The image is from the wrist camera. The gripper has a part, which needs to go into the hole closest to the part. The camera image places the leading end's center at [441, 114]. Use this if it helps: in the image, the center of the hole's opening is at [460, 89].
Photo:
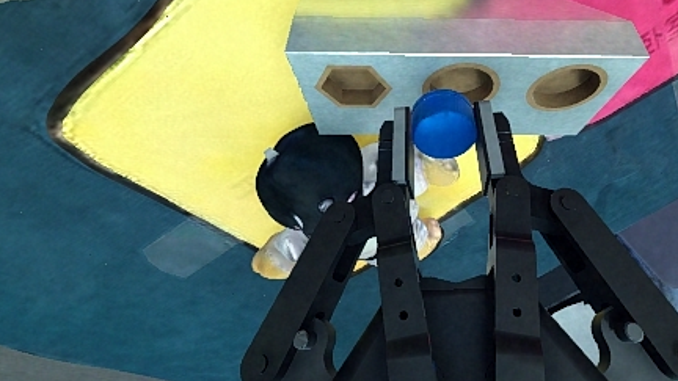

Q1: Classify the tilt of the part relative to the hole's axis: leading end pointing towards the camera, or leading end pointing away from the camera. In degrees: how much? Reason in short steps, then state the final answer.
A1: If it were straight, the part would be seen about 57° from end-on
It's seen about 38° from end-on
Its rear end leans 57 - 38 = 19° towards the camera, so its leading end points away from the camera
So: 19 degrees away
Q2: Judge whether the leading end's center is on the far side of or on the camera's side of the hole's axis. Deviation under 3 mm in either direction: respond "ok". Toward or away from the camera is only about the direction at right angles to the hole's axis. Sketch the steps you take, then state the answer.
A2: Leading end at [441, 114], hole at [460, 89]
Gap along the axis ≈ 19.8 mm
Pushed straight in, it lands at [439, 82]
Its miss has a component of 9.4 px towards the camera
Scale that way ≈ 1.18 px/mm
Offset = 9.4 / 1.18 = 8.0 mm
So: camera's side
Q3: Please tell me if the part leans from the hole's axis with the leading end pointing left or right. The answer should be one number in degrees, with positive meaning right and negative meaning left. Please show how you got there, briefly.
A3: Leading end at [441, 114]
10 mm back along its center line: [443, 127]
If it were straight, that would be at [443, 132]
The difference has a component of 0.4 px right
At about 2.16 px/mm, that's 0.4 / 2.16 = 0.2 mm
Its rear end leans asin(0.2 / 10) = 1° that way, so its leading end points left
So: -1
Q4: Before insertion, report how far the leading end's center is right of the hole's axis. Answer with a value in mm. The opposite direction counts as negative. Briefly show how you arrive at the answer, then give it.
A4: Leading end at [441, 114], hole at [460, 89]
Gap along the axis ≈ 19.8 mm
Pushed straight in, it lands at [439, 82]
Its miss has a component of 20.6 px left
Scale that way ≈ 1.93 px/mm
Offset = 20.6 / 1.93 = 10.7 mm
So: -10.7
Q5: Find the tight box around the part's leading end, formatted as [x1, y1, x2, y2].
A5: [411, 88, 472, 137]
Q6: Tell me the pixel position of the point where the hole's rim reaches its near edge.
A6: [459, 67]
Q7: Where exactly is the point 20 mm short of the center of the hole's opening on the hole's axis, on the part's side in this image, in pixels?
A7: [464, 121]
